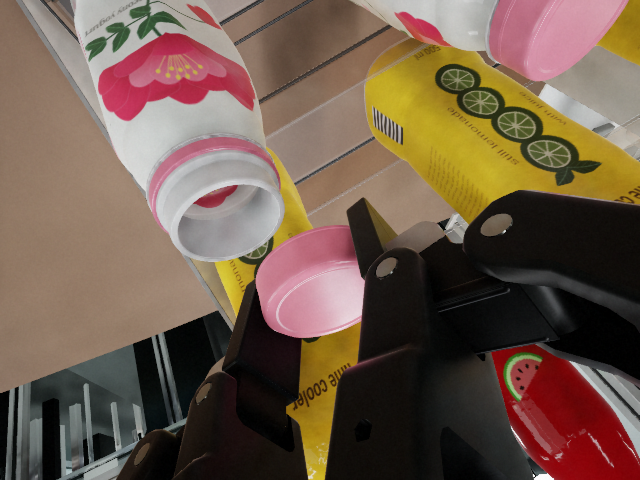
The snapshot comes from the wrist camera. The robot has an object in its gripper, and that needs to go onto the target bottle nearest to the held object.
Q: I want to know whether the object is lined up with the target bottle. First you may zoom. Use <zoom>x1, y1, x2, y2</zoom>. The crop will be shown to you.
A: <zoom>50, 60, 430, 440</zoom>
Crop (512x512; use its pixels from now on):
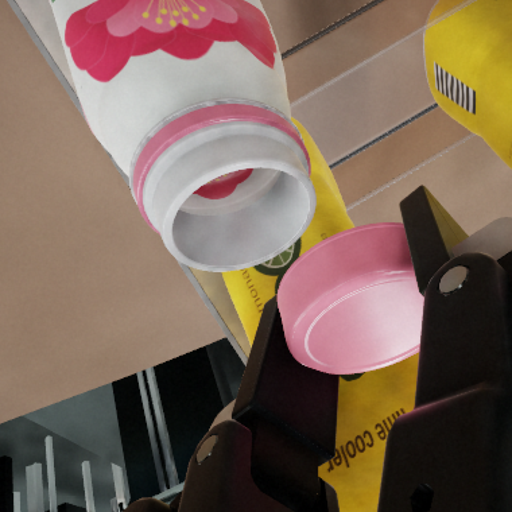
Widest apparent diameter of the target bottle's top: 160 px
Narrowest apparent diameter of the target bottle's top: 105 px
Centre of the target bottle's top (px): (245, 222)
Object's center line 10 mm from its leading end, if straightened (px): (384, 320)
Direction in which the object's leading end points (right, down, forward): [-0.28, -0.71, 0.65]
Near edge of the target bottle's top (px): (212, 171)
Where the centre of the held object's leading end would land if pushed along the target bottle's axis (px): (330, 225)
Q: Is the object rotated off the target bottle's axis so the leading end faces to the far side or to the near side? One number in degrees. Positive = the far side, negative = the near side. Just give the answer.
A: 7
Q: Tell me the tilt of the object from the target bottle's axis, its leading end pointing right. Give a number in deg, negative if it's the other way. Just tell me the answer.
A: 9
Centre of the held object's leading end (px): (364, 285)
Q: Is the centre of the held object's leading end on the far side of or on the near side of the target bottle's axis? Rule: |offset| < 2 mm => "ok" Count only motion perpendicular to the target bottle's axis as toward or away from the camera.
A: Far side
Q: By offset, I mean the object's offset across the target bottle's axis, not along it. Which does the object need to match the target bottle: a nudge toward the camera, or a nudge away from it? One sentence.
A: It needs a nudge toward the camera.
